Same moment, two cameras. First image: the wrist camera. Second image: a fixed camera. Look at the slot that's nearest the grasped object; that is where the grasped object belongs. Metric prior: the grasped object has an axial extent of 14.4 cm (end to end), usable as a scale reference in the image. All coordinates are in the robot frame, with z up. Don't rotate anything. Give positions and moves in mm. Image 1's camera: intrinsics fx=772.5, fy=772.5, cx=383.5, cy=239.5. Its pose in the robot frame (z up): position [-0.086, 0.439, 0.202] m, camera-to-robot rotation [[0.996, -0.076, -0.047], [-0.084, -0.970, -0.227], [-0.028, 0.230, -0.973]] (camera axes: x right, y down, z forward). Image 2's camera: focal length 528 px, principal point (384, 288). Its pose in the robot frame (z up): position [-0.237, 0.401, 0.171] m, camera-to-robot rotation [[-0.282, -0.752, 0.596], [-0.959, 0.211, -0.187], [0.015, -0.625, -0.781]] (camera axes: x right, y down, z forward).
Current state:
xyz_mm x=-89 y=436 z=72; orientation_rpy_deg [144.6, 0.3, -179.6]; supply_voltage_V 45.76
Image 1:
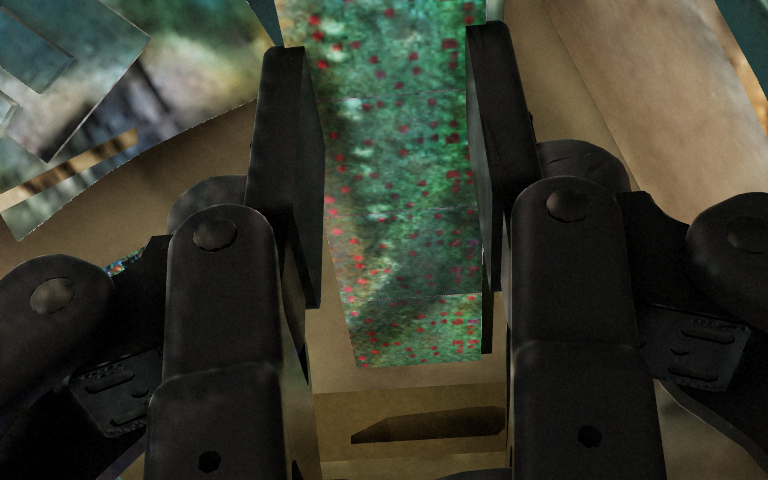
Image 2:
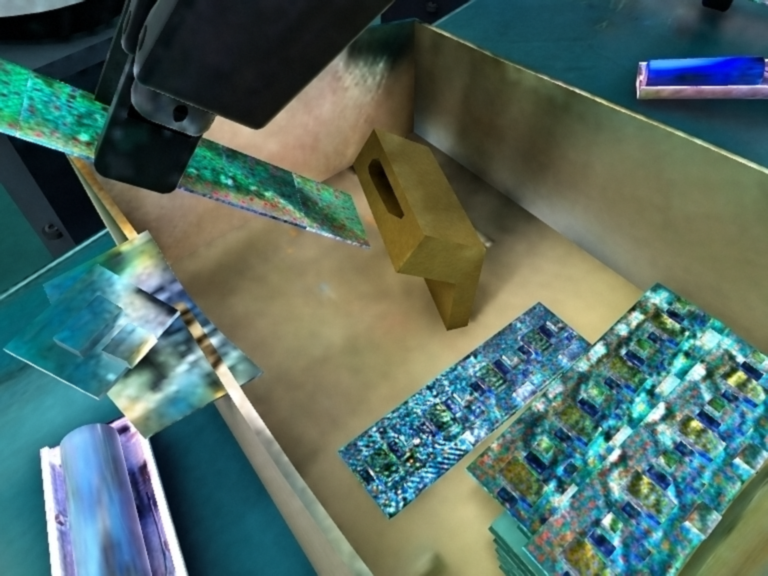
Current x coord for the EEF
-89
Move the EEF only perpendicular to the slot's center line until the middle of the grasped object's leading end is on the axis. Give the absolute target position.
x=-89 y=427 z=87
